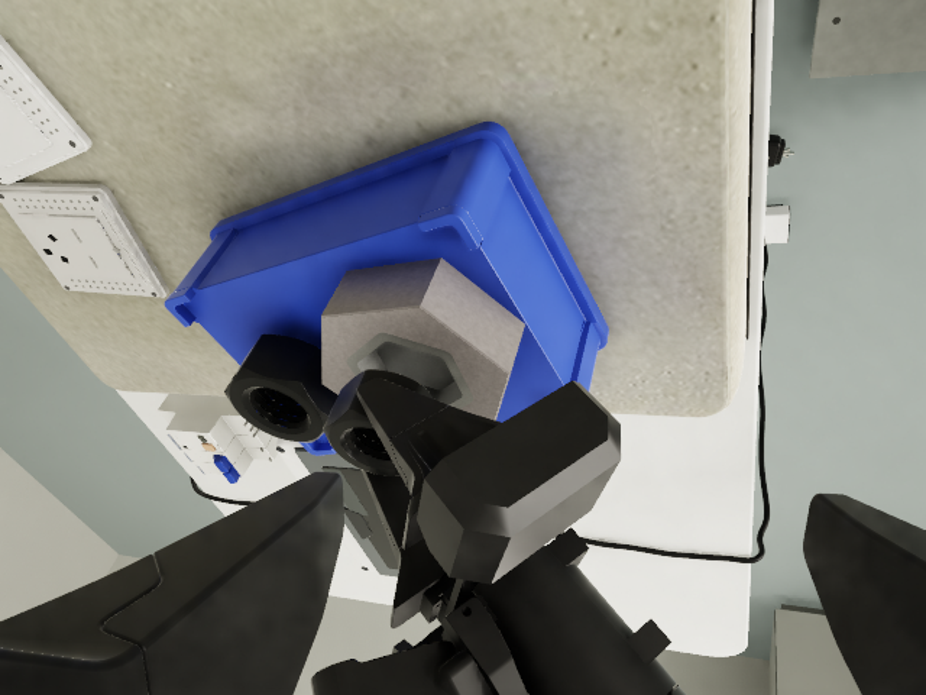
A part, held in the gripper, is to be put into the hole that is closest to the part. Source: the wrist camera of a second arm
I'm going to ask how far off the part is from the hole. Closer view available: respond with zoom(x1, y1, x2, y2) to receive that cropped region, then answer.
zoom(310, 280, 560, 530)
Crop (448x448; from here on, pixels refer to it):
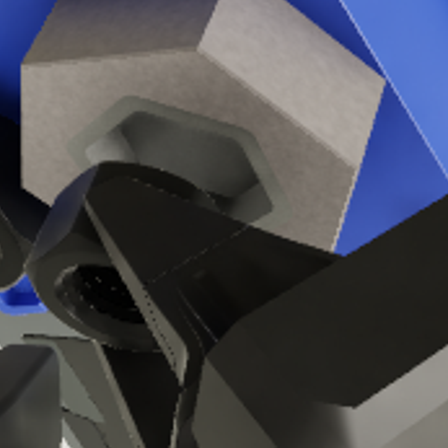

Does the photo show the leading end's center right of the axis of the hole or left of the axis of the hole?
Left

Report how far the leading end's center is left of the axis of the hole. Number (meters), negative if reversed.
0.0034

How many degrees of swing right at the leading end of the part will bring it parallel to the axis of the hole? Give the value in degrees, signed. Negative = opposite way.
1
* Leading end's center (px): (149, 216)
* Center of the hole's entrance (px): (179, 180)
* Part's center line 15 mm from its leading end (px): (130, 263)
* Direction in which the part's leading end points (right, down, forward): [0.24, -0.72, 0.65]
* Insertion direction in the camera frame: [0.26, -0.72, 0.65]
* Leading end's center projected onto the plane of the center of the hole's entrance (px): (166, 174)
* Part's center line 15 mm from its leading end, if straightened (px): (129, 263)
